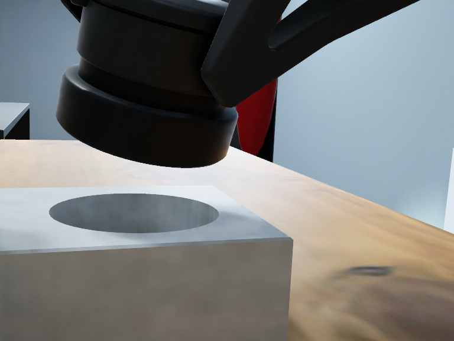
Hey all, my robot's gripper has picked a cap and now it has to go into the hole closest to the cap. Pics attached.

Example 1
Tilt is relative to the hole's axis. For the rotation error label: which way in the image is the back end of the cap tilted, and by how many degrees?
Right, 11°
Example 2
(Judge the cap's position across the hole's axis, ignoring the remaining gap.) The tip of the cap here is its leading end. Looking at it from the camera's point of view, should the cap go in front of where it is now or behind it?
behind
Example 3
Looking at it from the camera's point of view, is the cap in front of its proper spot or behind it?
front
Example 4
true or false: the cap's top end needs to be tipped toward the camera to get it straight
false
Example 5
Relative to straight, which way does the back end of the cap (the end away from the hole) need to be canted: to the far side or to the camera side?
Far side
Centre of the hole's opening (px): [135, 210]
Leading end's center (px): [143, 133]
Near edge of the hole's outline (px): [134, 233]
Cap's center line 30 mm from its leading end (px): [169, 16]
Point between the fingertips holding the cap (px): [141, 53]
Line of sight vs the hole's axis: 77°
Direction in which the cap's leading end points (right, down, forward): [-0.26, 0.91, 0.34]
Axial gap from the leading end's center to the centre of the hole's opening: 21.5 mm
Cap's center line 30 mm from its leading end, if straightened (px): [146, 12]
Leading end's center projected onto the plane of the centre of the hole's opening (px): [141, 214]
